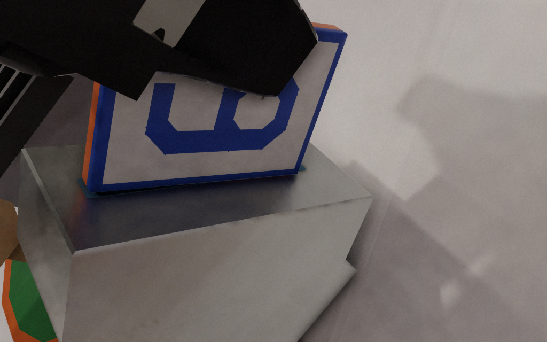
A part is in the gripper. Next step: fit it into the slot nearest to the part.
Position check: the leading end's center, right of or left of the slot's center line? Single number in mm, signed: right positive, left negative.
-1.1
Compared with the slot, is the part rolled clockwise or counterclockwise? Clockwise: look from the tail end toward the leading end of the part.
Clockwise
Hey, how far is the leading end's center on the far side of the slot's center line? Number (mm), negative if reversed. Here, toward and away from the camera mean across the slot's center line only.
-2.7
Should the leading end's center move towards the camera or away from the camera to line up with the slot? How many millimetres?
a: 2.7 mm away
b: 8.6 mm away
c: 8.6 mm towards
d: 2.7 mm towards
a
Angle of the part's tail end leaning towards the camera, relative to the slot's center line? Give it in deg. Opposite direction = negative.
-0.5
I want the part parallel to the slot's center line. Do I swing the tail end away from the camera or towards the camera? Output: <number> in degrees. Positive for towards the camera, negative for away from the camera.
+0.5
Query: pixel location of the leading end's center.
[201, 176]
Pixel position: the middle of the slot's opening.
[206, 173]
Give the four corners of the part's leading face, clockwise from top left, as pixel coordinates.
[80, 177], [285, 162], [298, 175], [89, 194]
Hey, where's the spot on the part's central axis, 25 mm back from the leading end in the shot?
[220, 103]
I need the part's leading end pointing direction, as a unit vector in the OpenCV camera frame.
[-0.28, 0.83, 0.48]
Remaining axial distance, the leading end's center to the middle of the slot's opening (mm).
0.3 mm
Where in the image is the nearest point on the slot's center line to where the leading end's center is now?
[206, 172]
